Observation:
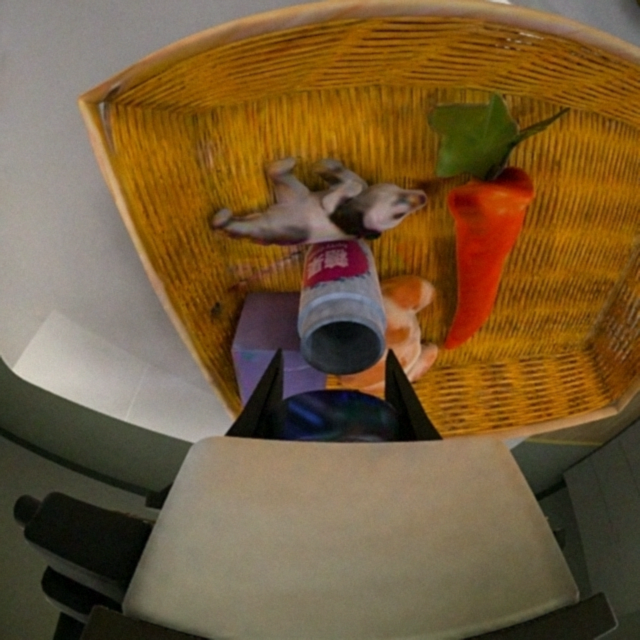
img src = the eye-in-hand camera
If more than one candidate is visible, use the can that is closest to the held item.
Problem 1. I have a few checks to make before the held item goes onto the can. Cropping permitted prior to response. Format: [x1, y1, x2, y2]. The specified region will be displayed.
[210, 280, 430, 500]
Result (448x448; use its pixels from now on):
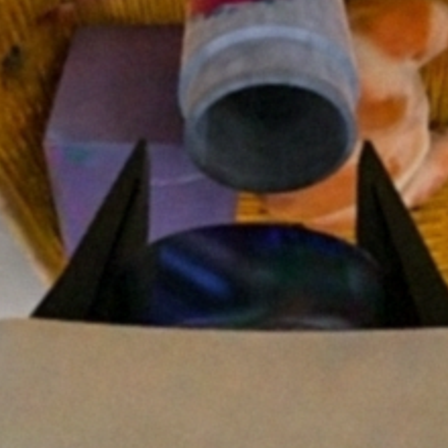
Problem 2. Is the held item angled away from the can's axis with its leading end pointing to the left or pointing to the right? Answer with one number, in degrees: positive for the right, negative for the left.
1.2
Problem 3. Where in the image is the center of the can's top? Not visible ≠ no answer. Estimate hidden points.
[271, 141]
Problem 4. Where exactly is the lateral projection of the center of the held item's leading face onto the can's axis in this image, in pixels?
[276, 288]
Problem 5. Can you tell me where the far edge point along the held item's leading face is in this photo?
[255, 333]
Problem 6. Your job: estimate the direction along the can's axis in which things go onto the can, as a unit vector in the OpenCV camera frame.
[0.02, -0.67, 0.74]
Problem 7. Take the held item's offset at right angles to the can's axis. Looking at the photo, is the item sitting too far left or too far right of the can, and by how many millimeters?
Too far left, 5 mm
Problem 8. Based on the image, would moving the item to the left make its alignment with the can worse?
Yes
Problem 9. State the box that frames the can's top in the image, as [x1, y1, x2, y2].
[183, 76, 358, 194]
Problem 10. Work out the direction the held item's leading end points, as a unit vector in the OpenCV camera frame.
[0.04, -0.73, 0.68]
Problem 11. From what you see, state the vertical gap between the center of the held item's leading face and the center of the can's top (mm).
39 mm
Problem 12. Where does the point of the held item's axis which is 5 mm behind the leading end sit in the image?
[252, 310]
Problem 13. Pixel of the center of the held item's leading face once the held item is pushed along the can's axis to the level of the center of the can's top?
[251, 139]
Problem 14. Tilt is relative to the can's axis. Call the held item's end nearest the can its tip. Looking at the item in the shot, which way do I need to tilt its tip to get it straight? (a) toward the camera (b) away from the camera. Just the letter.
b
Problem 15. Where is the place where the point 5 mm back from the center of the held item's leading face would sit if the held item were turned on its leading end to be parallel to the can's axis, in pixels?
[252, 309]
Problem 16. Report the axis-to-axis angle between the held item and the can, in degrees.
4.4°
